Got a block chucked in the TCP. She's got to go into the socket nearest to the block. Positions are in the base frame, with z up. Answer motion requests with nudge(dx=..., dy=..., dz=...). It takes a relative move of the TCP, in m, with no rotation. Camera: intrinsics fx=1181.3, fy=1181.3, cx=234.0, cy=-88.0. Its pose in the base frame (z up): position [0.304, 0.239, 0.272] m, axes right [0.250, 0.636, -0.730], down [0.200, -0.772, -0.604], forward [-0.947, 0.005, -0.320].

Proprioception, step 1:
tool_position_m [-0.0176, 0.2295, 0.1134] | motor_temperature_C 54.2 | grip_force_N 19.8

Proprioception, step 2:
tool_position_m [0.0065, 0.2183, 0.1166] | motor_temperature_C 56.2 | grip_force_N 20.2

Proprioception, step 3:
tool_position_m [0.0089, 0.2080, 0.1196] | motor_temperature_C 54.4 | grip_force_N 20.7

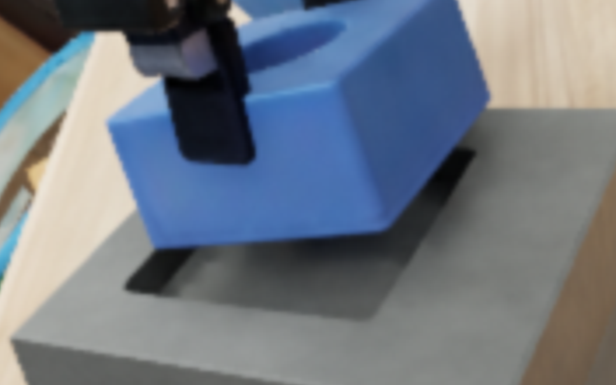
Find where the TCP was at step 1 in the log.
[-0.0176, 0.2295, 0.1134]
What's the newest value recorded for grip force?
20.7 N
